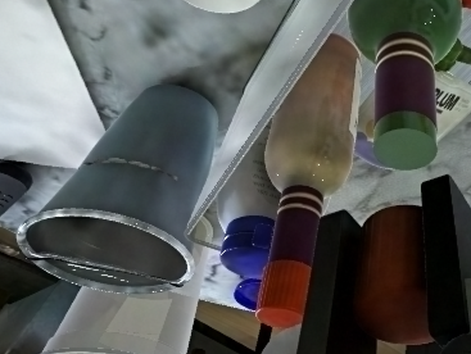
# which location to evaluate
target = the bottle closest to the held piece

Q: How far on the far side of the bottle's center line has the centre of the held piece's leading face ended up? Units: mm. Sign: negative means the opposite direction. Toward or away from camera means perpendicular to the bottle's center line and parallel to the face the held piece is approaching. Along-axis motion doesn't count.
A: -7.9
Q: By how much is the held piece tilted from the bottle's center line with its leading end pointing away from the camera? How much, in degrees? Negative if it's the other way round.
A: 8
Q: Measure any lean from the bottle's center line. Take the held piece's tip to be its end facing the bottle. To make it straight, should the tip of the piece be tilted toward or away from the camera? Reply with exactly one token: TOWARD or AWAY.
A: TOWARD
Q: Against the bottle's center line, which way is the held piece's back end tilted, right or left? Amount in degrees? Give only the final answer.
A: Left, 1°
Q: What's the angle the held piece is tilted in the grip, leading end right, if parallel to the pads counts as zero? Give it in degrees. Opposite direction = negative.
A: 0
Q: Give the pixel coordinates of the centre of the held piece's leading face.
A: (407, 236)
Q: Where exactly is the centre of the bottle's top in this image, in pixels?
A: (405, 150)
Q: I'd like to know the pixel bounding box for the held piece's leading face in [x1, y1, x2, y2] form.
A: [360, 203, 454, 265]
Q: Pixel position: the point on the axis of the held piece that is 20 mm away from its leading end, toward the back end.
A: (406, 310)
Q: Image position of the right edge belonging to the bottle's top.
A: (437, 150)
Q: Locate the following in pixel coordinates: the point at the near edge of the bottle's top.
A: (405, 128)
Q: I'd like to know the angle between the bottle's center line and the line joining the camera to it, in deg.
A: 50°
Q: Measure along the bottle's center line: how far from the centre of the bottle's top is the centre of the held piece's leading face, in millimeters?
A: 34.9 mm
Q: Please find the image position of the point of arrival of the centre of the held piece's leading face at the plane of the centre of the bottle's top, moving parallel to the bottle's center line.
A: (406, 133)
